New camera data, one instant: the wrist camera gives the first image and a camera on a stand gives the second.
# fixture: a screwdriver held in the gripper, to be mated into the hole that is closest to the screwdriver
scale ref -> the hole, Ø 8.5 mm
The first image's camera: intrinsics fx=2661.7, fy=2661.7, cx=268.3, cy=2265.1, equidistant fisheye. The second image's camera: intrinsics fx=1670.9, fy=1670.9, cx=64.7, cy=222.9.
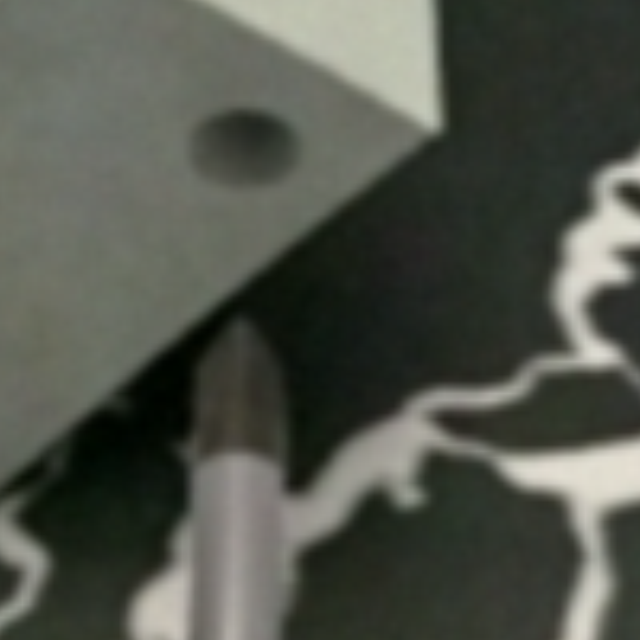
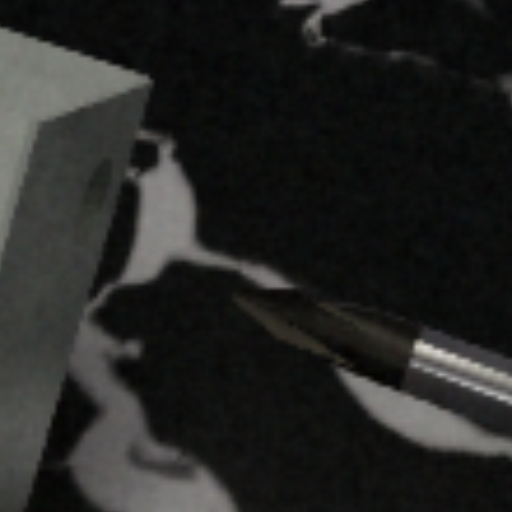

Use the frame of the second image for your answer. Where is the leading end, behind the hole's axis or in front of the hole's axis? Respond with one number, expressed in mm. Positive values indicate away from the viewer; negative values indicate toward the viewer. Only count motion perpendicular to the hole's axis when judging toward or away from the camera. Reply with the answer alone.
4.2
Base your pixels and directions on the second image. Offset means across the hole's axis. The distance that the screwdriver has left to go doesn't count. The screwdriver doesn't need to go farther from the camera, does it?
No, it doesn't.
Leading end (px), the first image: (241, 322)
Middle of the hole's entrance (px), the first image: (243, 149)
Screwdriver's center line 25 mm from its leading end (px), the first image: (235, 577)
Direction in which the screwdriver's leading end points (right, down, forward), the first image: [0.01, -1.00, 0.05]
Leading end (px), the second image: (236, 293)
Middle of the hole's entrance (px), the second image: (93, 202)
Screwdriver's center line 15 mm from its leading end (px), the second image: (400, 355)
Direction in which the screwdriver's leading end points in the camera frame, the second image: [-0.91, -0.34, 0.25]
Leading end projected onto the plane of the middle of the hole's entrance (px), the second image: (90, 240)
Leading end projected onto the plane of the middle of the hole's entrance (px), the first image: (242, 198)
